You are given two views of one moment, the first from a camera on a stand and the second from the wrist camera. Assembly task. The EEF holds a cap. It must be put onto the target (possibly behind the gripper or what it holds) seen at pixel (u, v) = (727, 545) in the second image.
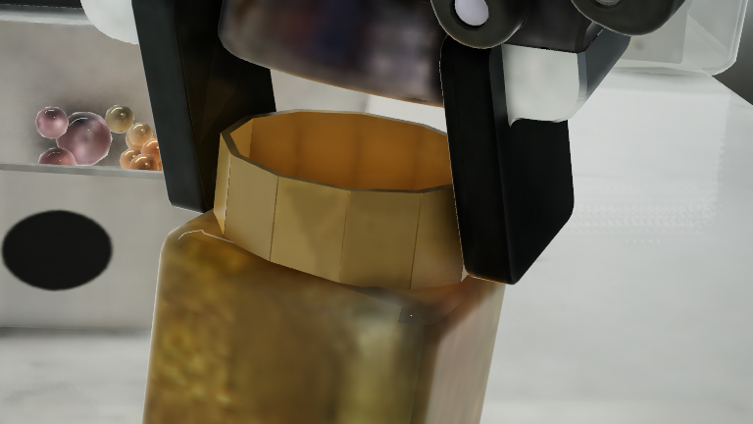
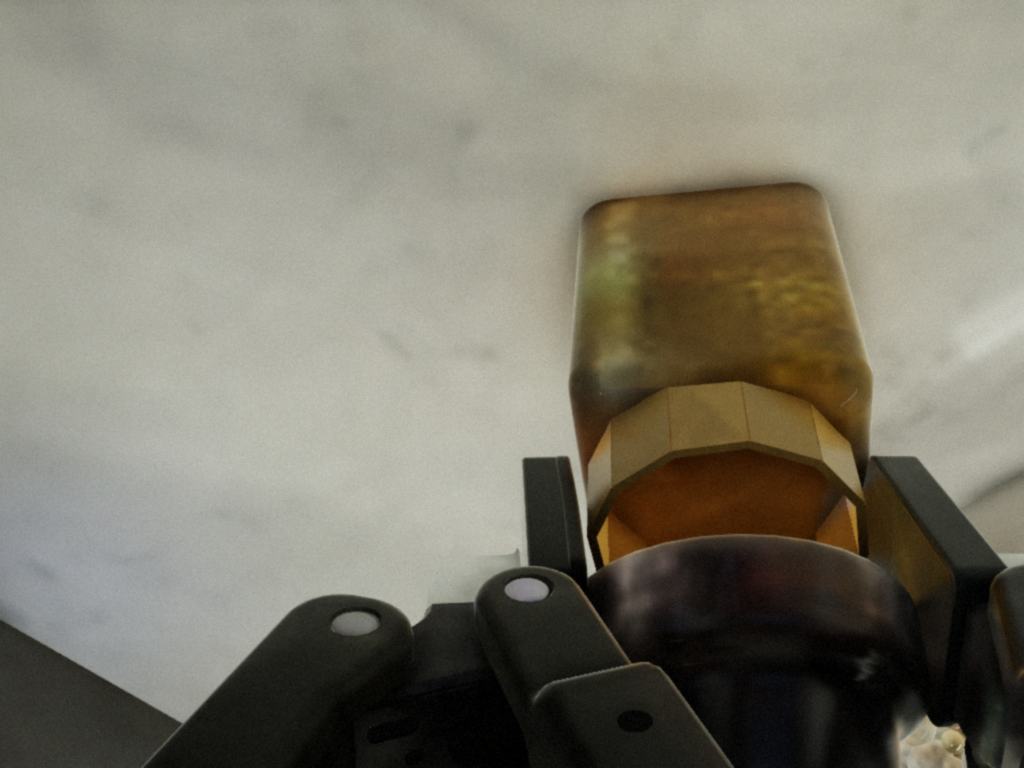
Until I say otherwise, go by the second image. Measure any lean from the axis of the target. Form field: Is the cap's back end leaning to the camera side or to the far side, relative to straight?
The back end leans 10° to the far side.
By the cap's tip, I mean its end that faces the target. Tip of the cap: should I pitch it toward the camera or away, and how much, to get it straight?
Away, 10°
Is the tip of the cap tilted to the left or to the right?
The tip is tilted to the right.
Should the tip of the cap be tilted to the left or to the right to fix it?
The tip should be tilted to the left.
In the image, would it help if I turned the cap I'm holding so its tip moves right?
No
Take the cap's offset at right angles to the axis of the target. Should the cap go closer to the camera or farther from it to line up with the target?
Closer
